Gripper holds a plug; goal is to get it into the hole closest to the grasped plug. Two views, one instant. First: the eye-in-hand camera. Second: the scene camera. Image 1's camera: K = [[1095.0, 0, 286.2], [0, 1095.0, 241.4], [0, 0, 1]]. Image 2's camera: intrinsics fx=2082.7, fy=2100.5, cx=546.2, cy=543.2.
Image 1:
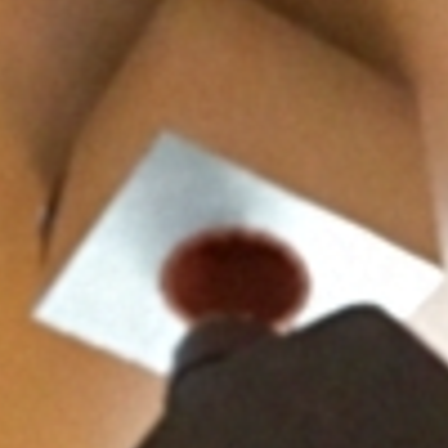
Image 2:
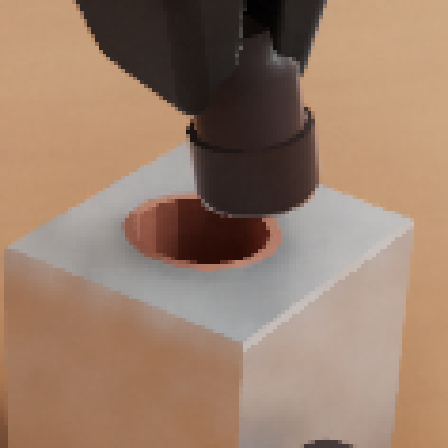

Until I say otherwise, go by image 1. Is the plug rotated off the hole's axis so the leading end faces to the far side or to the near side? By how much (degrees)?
10° to the far side
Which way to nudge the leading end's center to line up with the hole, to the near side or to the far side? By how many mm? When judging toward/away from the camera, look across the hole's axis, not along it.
4.0 mm to the near side
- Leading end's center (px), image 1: [232, 357]
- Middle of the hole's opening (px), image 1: [236, 286]
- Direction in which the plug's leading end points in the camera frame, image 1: [0.00, -0.51, 0.86]
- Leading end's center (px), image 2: [260, 195]
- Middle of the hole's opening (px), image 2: [202, 230]
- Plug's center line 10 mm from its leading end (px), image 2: [242, 66]
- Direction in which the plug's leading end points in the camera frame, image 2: [0.04, 0.79, 0.61]
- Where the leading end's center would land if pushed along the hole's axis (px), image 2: [257, 236]
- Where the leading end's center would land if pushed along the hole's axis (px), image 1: [234, 325]
